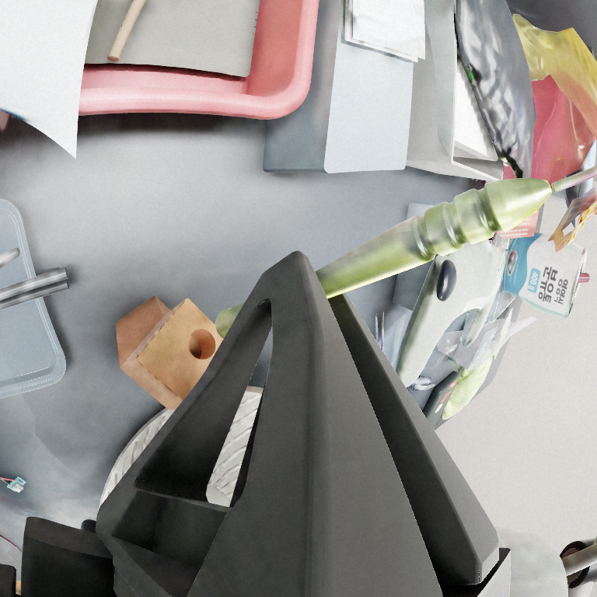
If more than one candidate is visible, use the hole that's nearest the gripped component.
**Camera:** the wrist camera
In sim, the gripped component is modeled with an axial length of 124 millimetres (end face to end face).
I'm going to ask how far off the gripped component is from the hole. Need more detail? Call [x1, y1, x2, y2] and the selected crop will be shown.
[170, 280, 270, 380]
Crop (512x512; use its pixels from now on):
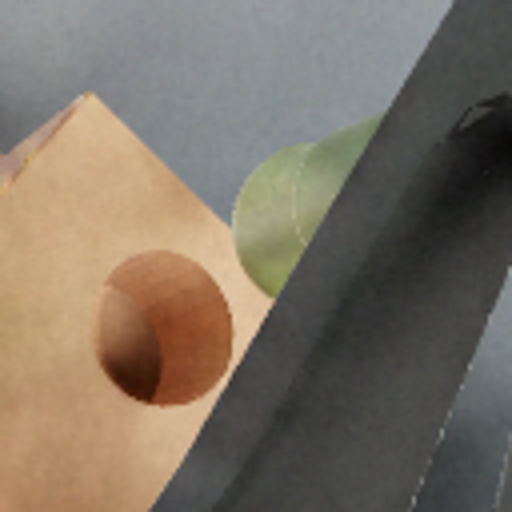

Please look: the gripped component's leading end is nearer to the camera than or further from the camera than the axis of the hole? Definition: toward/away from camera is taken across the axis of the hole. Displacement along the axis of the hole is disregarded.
further

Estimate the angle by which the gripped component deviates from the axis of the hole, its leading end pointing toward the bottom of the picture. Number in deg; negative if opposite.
0

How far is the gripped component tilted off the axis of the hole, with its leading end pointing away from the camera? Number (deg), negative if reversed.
-1

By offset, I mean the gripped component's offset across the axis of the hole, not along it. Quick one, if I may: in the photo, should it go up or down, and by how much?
Down, 2 mm

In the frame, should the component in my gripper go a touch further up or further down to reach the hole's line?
down

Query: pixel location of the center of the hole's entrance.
[162, 327]

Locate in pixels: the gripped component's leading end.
[291, 235]

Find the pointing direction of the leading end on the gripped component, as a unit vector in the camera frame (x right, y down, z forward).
[-0.69, 0.29, 0.66]

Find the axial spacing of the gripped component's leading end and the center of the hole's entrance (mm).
15 mm

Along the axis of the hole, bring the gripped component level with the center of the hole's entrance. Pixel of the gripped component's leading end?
[193, 280]

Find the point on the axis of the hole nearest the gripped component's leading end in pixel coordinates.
[259, 287]
